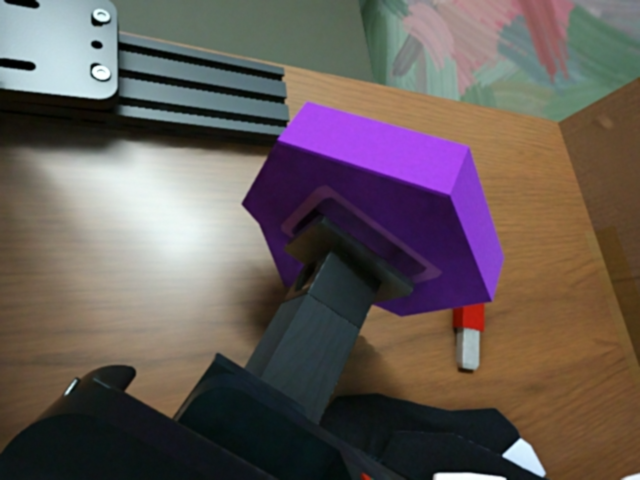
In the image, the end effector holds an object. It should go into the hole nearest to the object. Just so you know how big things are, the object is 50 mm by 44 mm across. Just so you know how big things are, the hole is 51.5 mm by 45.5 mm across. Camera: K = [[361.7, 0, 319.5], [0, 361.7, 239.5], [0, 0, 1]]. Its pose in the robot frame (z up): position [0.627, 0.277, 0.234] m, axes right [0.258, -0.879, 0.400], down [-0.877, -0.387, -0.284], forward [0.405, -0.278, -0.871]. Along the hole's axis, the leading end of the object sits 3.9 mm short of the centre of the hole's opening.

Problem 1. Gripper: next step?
Shift the object 5 mm toward the camera. Then slide it straight in.
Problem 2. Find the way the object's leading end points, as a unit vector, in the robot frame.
[0.98, -0.22, 0.00]
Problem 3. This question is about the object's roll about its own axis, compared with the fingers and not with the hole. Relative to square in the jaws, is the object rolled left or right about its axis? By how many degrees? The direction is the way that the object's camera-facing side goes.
Right, 1°
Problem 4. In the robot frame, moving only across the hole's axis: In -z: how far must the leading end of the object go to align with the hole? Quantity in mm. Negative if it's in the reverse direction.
-5
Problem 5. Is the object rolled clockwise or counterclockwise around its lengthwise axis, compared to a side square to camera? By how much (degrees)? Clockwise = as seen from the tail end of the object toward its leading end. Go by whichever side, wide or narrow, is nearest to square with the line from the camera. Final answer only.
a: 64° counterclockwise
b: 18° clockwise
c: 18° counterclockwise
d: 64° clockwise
b
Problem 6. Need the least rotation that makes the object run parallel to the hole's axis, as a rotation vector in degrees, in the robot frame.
[0, 0, 0]
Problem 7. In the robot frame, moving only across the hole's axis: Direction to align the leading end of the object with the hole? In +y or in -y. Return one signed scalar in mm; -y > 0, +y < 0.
-2
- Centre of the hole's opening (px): (352, 248)
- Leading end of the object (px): (347, 260)
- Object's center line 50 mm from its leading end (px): (294, 362)
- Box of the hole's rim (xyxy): [289, 194, 430, 288]
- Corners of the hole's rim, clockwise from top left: (289, 231), (328, 194), (430, 270), (371, 288)
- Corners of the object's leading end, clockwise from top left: (286, 241), (323, 211), (419, 282), (364, 297)
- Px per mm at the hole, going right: 2.3
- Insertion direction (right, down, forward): [0.45, -0.77, 0.46]
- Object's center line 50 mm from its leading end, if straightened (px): (294, 362)
